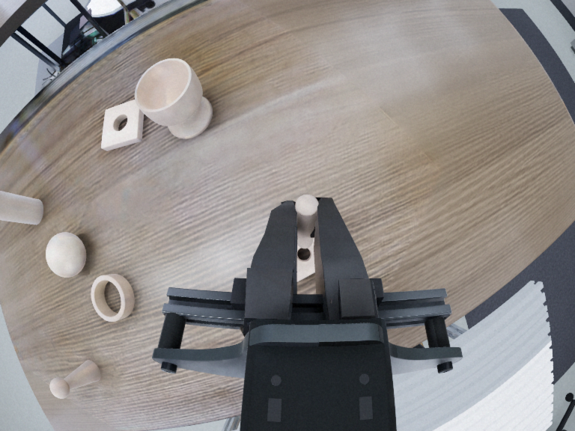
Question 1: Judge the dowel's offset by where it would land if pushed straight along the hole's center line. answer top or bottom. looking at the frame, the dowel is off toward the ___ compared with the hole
top

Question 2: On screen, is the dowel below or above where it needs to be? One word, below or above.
above

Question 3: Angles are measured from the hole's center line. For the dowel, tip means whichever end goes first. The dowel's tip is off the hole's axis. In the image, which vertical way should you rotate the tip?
Up

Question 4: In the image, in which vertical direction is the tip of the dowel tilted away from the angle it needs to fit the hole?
Down
